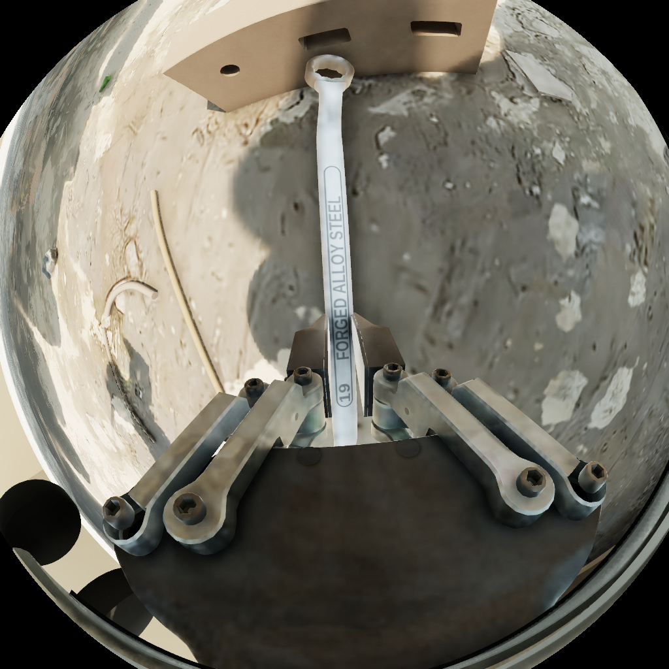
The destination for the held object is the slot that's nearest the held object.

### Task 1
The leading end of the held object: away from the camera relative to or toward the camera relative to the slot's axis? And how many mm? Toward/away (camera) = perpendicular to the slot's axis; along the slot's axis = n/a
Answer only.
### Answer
14.1 mm away
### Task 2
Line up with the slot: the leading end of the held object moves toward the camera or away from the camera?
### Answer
Toward
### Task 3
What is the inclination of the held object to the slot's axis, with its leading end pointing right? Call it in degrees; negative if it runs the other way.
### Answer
0
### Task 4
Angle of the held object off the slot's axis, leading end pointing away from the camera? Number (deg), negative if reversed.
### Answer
4
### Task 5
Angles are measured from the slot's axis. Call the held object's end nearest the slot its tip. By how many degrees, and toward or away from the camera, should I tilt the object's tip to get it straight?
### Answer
4 degrees, toward the camera.
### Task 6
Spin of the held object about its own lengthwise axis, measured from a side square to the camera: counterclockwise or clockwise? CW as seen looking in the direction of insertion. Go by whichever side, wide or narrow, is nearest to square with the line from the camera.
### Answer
Clockwise
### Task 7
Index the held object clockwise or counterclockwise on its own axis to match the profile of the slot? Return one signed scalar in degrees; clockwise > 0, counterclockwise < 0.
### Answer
-25
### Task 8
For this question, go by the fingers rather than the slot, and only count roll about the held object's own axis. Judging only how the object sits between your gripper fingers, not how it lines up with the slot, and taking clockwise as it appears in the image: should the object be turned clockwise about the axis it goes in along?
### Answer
No
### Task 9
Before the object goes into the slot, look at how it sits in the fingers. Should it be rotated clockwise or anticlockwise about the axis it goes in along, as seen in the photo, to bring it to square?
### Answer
It should be rotated anticlockwise.
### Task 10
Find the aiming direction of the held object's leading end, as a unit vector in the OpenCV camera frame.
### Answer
[-0.05, -0.98, -0.17]
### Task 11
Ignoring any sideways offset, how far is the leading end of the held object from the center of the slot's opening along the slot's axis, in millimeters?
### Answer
5.1 mm
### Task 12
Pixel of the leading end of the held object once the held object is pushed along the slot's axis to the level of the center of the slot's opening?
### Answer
(327, 54)
